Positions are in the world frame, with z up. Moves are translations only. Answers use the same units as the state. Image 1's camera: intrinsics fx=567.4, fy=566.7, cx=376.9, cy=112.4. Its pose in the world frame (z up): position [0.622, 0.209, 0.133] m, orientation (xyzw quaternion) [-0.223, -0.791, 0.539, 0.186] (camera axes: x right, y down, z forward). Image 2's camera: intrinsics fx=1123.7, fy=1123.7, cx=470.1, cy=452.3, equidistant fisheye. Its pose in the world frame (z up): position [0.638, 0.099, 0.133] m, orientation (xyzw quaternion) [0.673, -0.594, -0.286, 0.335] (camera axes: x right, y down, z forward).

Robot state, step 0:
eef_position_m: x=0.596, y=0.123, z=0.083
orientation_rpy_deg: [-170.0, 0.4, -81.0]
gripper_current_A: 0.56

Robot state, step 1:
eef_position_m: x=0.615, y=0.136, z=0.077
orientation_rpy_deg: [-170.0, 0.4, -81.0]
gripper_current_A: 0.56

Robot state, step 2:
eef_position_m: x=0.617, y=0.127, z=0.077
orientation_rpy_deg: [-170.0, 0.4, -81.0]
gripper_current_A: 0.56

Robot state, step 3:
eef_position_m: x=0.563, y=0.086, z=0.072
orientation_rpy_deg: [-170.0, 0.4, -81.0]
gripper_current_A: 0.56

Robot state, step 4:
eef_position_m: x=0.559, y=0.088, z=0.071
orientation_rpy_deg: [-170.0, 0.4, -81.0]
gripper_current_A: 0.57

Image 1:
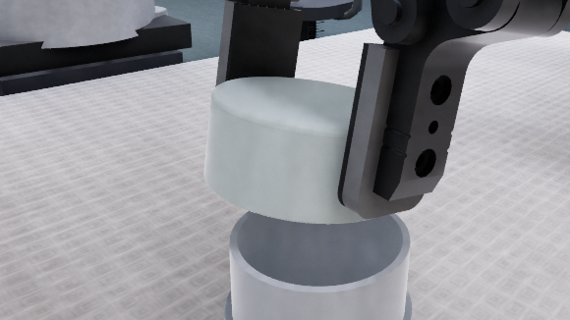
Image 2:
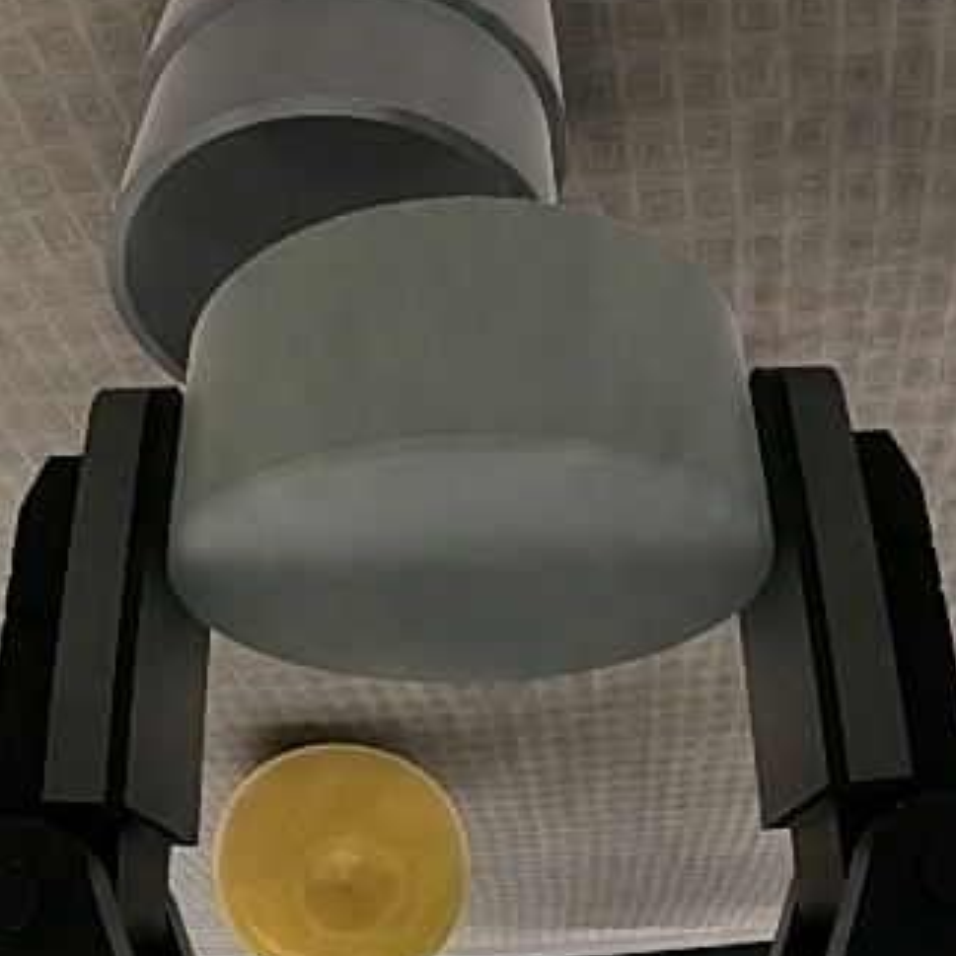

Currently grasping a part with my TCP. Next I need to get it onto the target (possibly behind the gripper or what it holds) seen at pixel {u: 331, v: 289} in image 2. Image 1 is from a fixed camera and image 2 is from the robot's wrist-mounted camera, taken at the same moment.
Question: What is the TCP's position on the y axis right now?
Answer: 0.088
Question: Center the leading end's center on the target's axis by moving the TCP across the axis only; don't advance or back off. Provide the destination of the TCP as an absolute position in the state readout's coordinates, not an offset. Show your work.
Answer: Now at x=0.559, y=0.088, z=0.071
Move by x=0.002, y=0.013, z=0.000
x: 0.559 + 0.002 = 0.561
y: 0.088 + 0.013 = 0.101
z: 0.071 + 0.000 = 0.071
Final answer: x=0.561, y=0.101, z=0.071
